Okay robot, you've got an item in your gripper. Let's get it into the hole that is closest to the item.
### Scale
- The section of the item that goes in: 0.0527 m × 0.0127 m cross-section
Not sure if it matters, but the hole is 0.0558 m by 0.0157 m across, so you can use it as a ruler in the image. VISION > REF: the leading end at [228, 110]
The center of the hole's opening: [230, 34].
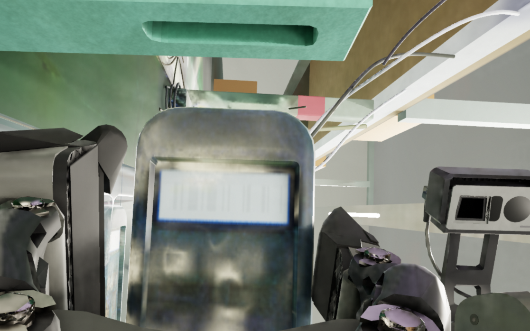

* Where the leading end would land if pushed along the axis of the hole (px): [231, 29]
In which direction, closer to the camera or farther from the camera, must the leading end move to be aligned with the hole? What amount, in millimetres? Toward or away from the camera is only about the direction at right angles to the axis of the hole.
Farther, 3.7 mm
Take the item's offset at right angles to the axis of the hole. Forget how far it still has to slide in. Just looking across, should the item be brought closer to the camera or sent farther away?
farther away
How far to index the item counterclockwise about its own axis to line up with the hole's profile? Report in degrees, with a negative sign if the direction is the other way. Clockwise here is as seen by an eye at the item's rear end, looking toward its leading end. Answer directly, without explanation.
2
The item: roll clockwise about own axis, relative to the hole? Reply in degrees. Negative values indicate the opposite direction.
2
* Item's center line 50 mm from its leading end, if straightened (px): [220, 276]
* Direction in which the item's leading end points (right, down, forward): [0.03, -0.99, 0.11]
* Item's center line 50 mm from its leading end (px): [221, 276]
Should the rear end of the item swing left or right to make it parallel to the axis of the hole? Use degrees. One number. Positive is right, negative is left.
0
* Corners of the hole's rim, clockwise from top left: [137, 20], [320, 25], [314, 47], [150, 42]
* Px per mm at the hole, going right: 3.1
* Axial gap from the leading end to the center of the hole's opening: 25.9 mm
